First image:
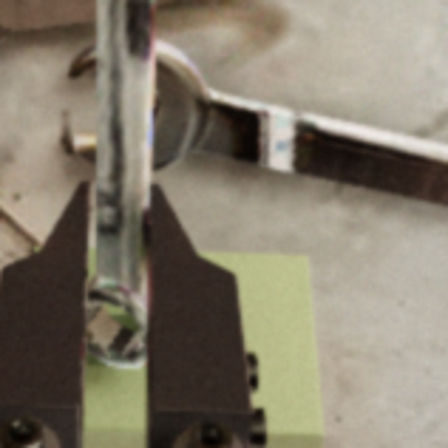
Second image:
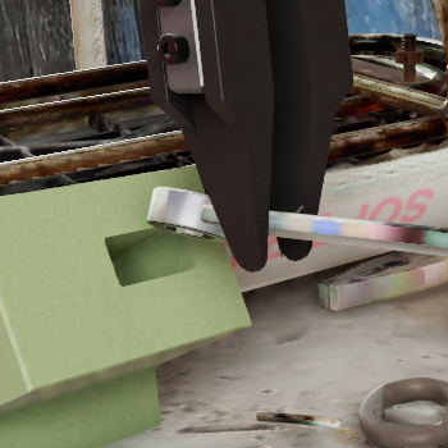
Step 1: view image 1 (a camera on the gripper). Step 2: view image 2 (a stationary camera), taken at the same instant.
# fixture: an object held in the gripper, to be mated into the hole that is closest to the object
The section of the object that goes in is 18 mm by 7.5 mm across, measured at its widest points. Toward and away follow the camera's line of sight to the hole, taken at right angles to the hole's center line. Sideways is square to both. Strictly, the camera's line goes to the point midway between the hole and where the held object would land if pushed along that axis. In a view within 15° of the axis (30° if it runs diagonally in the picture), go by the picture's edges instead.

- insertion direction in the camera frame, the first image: [-0.03, 0.65, 0.76]
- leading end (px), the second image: (163, 212)

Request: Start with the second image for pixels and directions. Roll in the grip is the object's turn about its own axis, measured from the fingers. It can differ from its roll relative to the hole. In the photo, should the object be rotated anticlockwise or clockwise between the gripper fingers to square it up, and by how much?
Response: It should be rotated 24° anticlockwise between the fingers.
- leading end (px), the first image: (120, 354)
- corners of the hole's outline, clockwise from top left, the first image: (73, 312), (177, 316), (177, 367), (68, 364)
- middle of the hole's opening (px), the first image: (124, 339)
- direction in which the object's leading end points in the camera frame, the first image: [-0.01, 0.90, 0.43]

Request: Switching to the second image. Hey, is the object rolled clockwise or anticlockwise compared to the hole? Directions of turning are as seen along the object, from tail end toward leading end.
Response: clockwise
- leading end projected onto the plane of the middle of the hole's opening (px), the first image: (121, 371)
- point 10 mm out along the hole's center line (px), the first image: (124, 317)
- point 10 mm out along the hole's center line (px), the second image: (178, 239)
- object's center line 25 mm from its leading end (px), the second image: (247, 221)
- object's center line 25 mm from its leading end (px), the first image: (120, 247)

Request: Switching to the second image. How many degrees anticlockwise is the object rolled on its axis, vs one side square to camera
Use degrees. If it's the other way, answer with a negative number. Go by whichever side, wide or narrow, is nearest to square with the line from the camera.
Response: -9
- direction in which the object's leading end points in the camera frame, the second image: [-0.77, -0.12, 0.63]
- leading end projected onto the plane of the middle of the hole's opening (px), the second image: (142, 224)
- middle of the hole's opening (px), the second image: (151, 253)

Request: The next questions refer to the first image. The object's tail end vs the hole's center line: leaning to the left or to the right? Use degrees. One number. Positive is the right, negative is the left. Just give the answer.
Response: 0

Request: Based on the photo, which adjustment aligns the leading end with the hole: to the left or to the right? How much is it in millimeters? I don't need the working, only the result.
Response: 0.6 mm right
